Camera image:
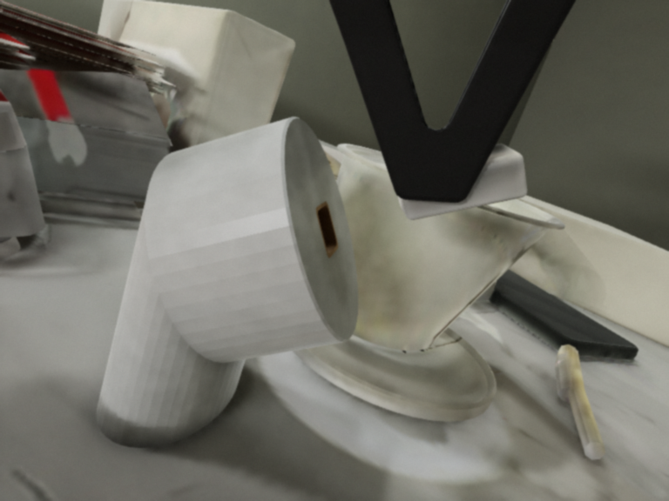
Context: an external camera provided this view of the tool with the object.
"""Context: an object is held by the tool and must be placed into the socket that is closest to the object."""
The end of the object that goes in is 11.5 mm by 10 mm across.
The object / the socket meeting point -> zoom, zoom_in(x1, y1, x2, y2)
zoom_in(180, 0, 550, 370)
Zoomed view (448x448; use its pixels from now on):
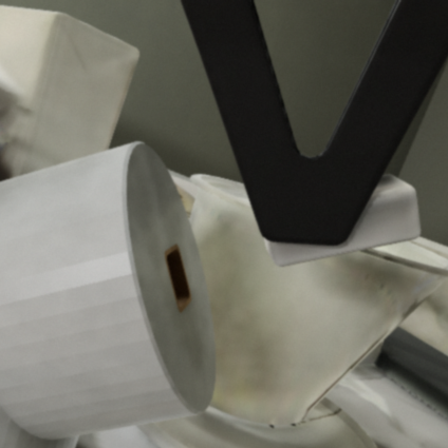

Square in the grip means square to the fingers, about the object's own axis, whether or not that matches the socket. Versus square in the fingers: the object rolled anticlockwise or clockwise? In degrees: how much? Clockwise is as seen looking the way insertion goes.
11° anticlockwise

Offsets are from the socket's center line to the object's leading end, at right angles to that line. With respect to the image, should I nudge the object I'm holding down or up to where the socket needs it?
down

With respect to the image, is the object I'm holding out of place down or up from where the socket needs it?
up

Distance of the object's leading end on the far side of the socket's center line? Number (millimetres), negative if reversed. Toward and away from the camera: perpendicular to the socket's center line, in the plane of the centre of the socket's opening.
-11

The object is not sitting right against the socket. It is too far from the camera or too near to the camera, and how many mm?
Too near to the camera, by 11 mm.

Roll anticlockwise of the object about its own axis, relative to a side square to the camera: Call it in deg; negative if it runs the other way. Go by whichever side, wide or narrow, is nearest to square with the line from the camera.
18

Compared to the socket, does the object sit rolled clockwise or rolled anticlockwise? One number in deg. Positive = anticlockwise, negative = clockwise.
13
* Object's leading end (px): (262, 237)
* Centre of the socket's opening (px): (178, 277)
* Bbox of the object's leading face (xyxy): [256, 208, 268, 266]
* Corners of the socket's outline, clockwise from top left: (165, 255), (178, 247), (190, 296), (179, 308)
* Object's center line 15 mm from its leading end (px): (342, 218)
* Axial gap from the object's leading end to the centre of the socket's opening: 20 mm
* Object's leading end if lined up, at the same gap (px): (270, 255)
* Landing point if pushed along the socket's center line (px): (161, 261)
